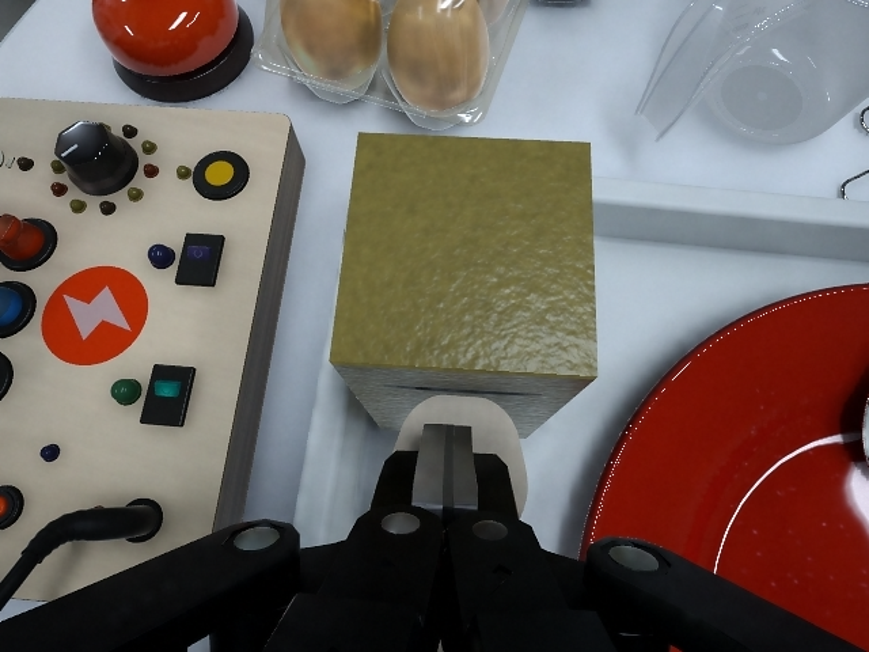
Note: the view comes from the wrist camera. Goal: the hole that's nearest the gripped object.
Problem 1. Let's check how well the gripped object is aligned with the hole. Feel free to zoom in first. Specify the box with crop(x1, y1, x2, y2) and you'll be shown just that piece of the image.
crop(340, 270, 610, 540)
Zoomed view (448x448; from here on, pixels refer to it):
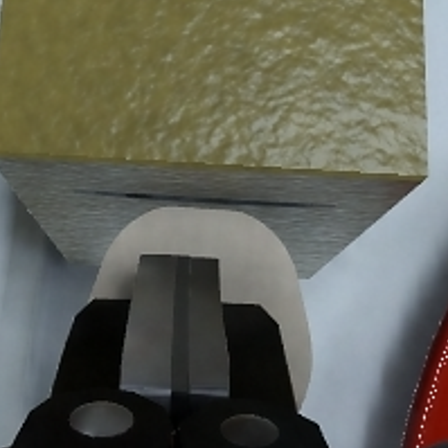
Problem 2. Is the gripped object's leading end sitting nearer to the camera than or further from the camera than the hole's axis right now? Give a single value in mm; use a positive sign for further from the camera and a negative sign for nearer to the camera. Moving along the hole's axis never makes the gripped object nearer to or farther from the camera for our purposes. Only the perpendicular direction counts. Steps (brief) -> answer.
Leading end at [202, 209], hole at [203, 200]
Gap along the axis ≈ 2.5 mm
Pushed straight in, it lands at [203, 192]
Its miss has a component of 8.2 px nearer to the camera
Scale that way ≈ 1.43 px/mm
Offset = 8.2 / 1.43 = 5.7 mm
Answer: -5.7
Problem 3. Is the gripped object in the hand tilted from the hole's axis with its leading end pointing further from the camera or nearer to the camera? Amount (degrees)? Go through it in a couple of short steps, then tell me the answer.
If it were straight, the gripped object would be seen about 79° from end-on
It's seen about 78° from end-on
Its back end leans 79 - 78 = 1° nearer to the camera, so its leading end points further from the camera
Answer: 1° further
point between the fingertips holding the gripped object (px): [179, 319]
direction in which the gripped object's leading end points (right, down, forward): [0.07, -0.94, 0.32]
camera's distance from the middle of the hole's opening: 13.8 cm
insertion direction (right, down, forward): [0.06, -0.95, 0.32]
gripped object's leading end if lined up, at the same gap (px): [202, 217]
